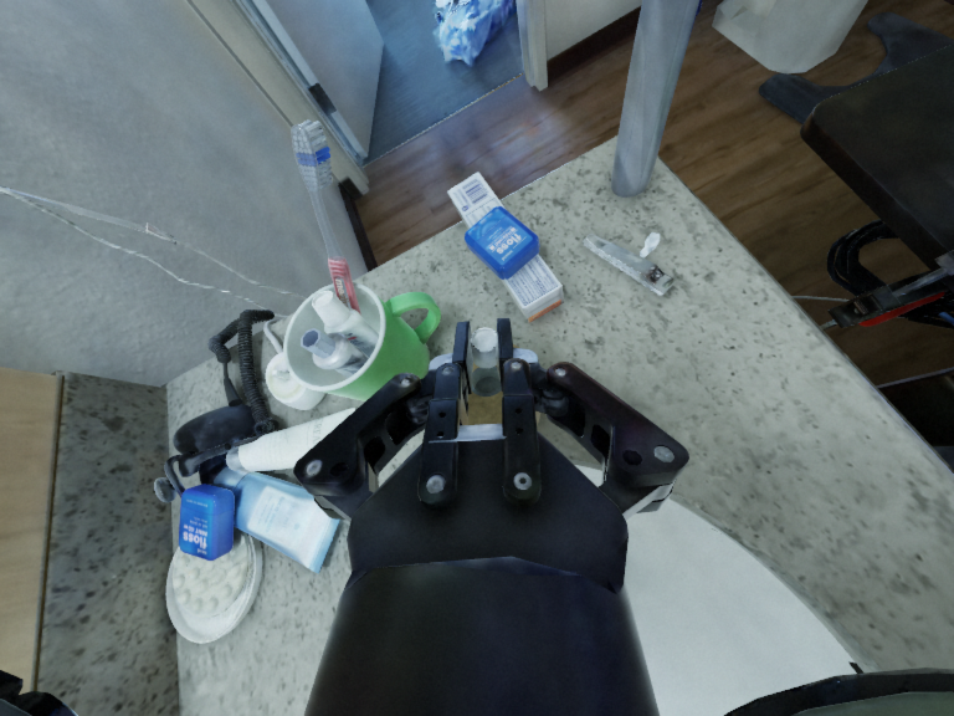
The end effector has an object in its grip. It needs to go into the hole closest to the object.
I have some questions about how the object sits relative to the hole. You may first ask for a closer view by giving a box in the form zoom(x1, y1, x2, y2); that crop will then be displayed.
zoom(430, 310, 560, 440)
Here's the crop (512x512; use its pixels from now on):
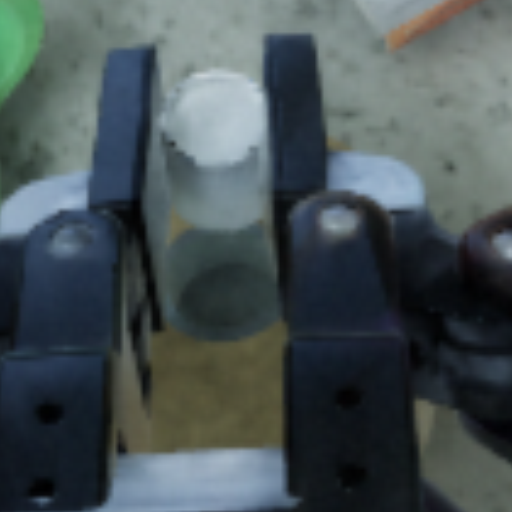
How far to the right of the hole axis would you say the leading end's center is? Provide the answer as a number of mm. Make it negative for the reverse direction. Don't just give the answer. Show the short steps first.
Leading end at [224, 177], hole at [224, 279]
Gap along the axis ≈ 28.8 mm
Pushed straight in, it lands at [242, 276]
Its miss has a component of 17.8 px right
Scale that way ≈ 5.96 px/mm
Offset = 17.8 / 5.96 = 3.0 mm
Answer: 3.0
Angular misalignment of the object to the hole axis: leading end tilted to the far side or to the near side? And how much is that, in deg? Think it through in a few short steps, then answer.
Leading end at [224, 177]
10 mm back along its center line: [219, 147]
If it were straight, that would be at [216, 137]
The difference has a component of 10.1 px to the near side
At about 5.56 px/mm, that's 10.1 / 5.56 = 1.8 mm
Its back end leans asin(1.8 / 10) = 10° that way, so its leading end points to the far side
Answer: far side, 10 degrees
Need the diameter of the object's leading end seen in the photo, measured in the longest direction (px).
123 px
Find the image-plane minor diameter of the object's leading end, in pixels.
109 px
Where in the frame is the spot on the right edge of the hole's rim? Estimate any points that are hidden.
[282, 268]
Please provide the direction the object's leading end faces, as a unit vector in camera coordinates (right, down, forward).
[0.10, 0.42, 0.90]
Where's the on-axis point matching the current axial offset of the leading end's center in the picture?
[204, 180]
